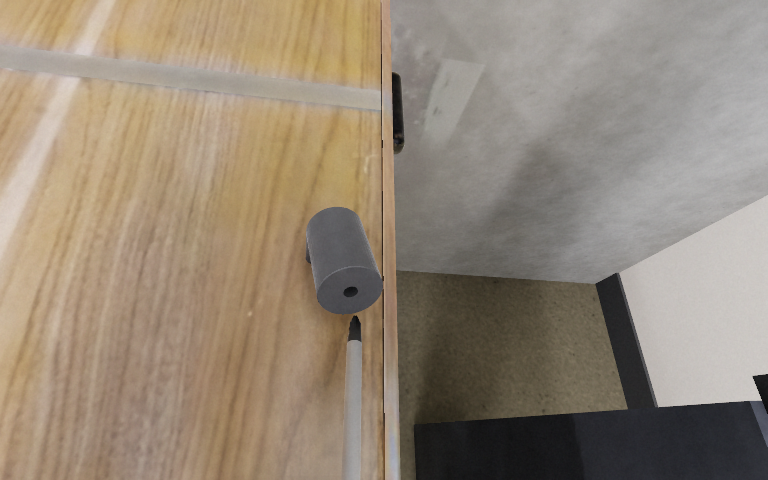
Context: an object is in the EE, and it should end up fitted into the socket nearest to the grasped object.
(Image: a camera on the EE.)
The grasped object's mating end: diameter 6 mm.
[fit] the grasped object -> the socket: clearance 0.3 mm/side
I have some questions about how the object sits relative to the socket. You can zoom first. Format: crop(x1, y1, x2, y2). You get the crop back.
crop(310, 260, 420, 370)
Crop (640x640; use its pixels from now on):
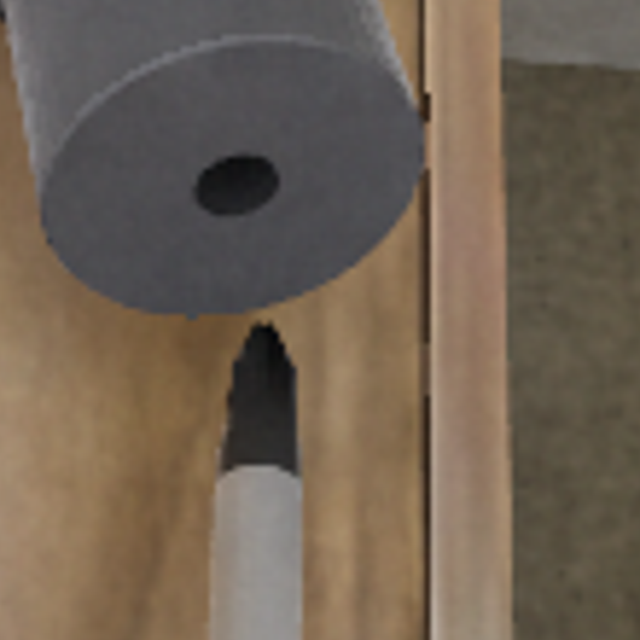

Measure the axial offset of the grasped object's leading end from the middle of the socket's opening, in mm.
11.9 mm

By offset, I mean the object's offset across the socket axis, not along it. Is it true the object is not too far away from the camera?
No

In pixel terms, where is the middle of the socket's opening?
[236, 186]

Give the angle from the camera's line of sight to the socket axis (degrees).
47°

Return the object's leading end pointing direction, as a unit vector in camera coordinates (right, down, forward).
[-0.03, -0.66, 0.75]

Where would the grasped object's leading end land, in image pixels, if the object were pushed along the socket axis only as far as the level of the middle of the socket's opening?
[233, 210]

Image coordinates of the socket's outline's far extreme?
[244, 214]

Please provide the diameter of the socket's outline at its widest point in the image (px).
87 px

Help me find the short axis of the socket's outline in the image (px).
59 px

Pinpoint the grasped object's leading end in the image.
[263, 327]

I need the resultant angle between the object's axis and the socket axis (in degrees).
13°
